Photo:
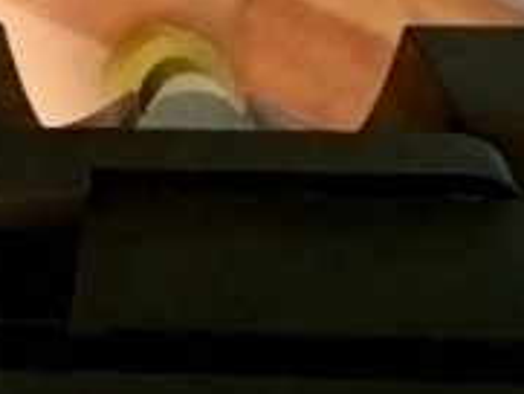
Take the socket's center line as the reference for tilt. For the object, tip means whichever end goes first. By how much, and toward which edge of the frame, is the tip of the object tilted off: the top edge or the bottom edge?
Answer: 7° toward the bottom edge

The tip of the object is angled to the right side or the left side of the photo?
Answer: It is angled to the right side.

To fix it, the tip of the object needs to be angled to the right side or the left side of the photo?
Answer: It needs to be angled to the left side.

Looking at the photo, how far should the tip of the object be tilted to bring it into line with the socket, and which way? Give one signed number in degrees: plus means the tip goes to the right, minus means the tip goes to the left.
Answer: -16°

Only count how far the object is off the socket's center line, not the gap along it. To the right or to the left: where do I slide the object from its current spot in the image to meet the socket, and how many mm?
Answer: To the right, 3 mm

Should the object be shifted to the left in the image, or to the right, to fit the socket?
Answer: It should be shifted to the right.
